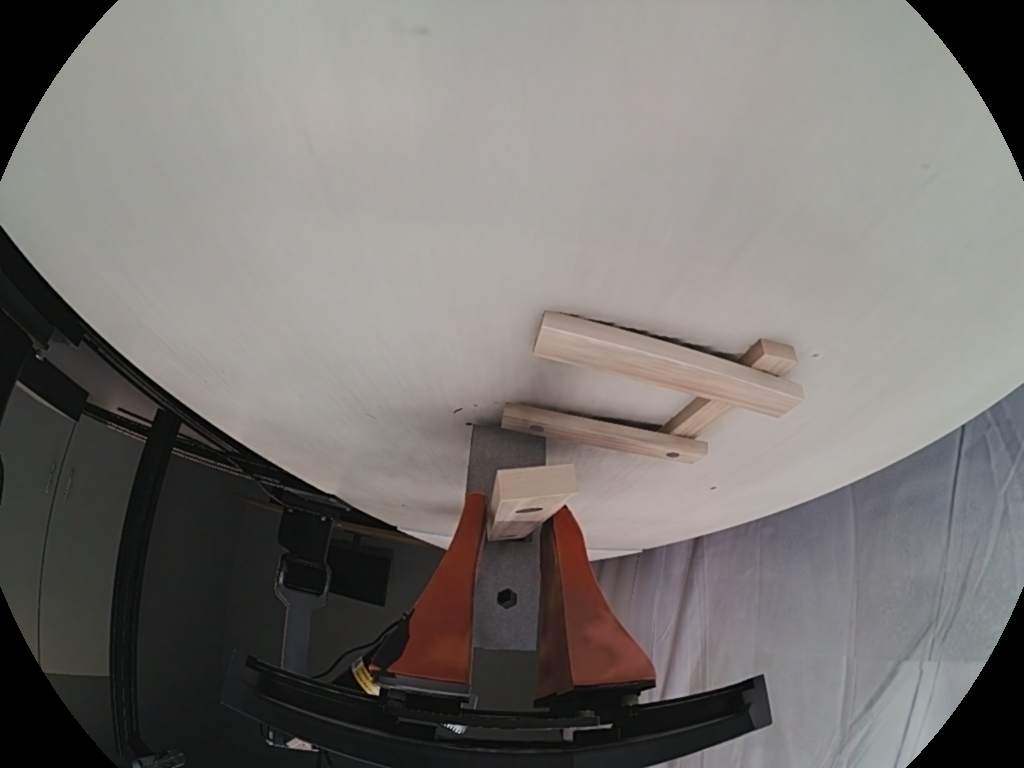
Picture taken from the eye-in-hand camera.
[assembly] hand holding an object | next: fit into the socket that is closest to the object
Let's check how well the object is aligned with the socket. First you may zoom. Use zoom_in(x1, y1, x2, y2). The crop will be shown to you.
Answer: zoom_in(430, 480, 550, 600)
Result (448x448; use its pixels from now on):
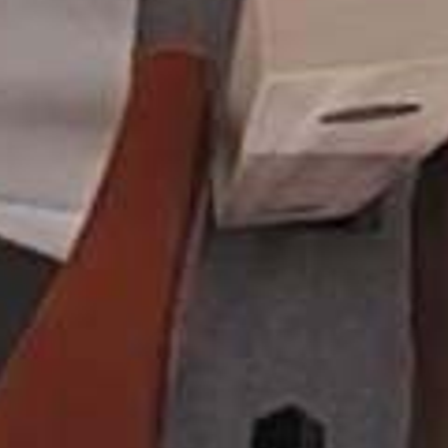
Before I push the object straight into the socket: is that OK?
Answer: Not yet. Twist the object 9.9 deg clockwise, as seen from its back end. Shift the object 0.0037 m to the right and 0.0013 m toward the top of the picture. Then slide it straight in.
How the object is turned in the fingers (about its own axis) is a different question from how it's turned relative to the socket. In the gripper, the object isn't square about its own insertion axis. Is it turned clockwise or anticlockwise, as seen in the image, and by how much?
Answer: anticlockwise, 10.1°
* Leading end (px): (281, 195)
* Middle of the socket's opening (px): (306, 188)
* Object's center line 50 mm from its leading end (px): (313, 145)
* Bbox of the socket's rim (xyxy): [223, 142, 386, 233]
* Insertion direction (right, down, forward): [-0.10, 0.46, 0.88]
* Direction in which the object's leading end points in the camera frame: [-0.08, 0.47, 0.88]
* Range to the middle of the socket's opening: 19.9 cm
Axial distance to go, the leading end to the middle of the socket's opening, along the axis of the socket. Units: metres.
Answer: Can't tell exactly from nearly end-on: about 0.0000 to 0.0180 m. A look from the side would settle it.
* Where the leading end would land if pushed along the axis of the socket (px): (278, 197)
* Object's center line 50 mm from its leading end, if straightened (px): (321, 149)
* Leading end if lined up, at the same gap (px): (308, 185)
